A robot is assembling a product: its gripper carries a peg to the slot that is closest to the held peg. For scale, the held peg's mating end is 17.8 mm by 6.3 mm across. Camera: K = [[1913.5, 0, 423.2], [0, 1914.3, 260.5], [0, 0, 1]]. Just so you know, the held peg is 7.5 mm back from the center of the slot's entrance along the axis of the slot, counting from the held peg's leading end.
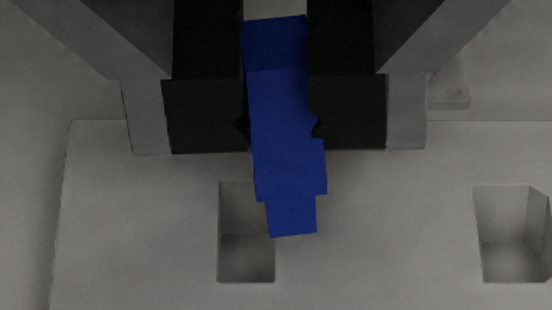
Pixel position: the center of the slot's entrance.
(246,229)
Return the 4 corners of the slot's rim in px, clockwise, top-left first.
(218,179), (274,179), (275,282), (216,282)
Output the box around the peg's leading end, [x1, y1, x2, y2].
[254, 136, 317, 238]
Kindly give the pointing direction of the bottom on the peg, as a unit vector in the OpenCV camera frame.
[-0.01, 0.65, 0.76]
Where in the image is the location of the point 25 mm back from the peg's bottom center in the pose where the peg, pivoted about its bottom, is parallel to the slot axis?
(285,37)
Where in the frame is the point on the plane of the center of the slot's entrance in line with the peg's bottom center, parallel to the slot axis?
(285,227)
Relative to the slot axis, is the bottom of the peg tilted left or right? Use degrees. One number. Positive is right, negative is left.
+2.6
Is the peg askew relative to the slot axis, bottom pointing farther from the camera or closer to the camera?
farther
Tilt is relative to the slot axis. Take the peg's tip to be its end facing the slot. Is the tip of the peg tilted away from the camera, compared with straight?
Yes
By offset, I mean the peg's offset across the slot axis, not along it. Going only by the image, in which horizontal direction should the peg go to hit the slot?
Leftward
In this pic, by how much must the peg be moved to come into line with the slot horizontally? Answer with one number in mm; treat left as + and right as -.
+5.3 mm
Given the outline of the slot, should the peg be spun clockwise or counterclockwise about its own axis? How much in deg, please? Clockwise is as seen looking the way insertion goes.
clockwise, 6.4°
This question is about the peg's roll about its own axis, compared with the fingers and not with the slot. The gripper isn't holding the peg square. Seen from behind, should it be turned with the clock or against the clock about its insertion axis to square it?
It should be turned with the clock.
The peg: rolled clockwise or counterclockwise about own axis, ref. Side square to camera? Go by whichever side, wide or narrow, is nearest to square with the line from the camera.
counterclockwise
